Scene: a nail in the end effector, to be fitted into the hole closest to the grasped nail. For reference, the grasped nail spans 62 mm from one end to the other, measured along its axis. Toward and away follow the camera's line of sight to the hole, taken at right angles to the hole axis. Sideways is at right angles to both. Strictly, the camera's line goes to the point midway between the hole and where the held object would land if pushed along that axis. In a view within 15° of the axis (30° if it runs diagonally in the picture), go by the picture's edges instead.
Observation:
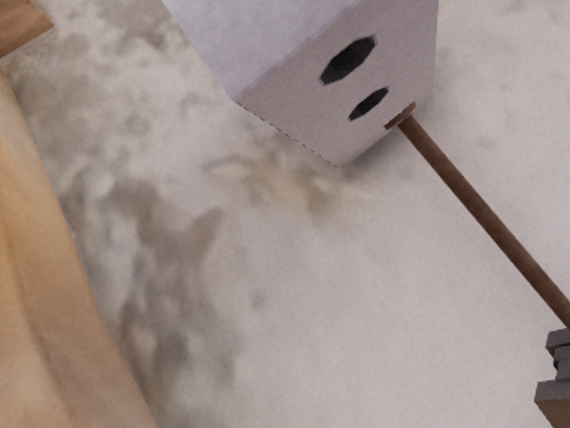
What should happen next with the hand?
Swing the nail's tail end 13° to the near side, pivoting on its leading end. Then guide it straight in.
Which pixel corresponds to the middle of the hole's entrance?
(348, 60)
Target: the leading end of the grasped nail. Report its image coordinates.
(398, 113)
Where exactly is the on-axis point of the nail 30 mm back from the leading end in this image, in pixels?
(531, 270)
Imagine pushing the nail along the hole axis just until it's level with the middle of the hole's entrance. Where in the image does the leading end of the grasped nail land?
(351, 58)
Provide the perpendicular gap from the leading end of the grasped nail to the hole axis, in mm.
0.6 mm
